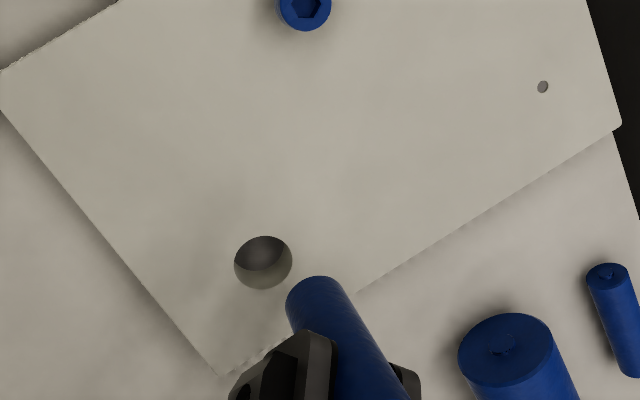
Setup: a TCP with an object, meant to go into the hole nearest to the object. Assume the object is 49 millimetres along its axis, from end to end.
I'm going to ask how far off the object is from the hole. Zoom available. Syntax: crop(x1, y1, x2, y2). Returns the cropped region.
crop(180, 160, 420, 400)
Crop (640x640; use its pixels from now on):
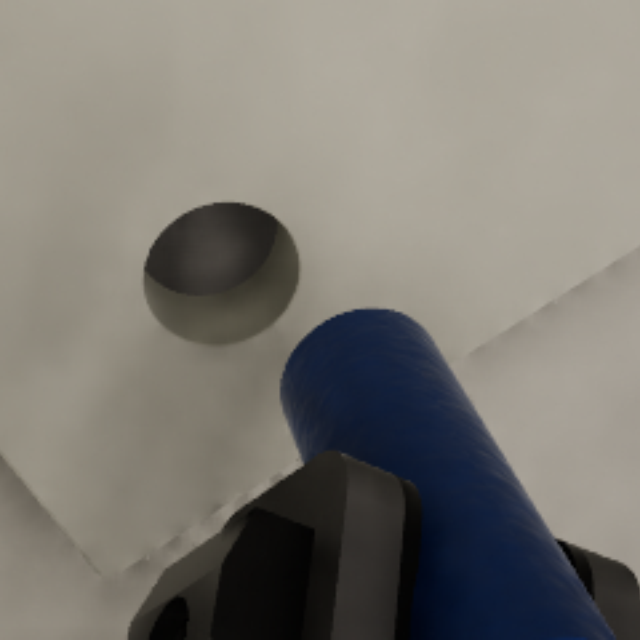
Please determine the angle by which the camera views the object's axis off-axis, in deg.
33
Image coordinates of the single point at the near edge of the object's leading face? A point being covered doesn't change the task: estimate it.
[332, 313]
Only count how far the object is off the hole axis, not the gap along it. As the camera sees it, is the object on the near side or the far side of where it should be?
the far side
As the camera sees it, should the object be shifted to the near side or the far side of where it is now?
the near side
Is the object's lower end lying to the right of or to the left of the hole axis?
right
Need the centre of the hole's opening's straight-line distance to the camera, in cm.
16.9 cm
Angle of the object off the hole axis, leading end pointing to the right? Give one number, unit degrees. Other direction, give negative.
0
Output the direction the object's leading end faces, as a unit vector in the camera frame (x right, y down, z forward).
[-0.26, -0.34, 0.91]
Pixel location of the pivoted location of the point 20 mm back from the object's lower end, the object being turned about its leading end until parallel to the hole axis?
[417, 496]
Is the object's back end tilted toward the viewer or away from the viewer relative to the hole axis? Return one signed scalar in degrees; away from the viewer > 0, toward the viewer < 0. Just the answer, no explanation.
+1
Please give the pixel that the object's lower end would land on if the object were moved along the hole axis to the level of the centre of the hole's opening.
[307, 272]
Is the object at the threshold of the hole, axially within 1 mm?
no
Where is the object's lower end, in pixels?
[360, 379]
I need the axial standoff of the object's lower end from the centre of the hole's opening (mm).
24.0
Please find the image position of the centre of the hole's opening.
[222, 275]
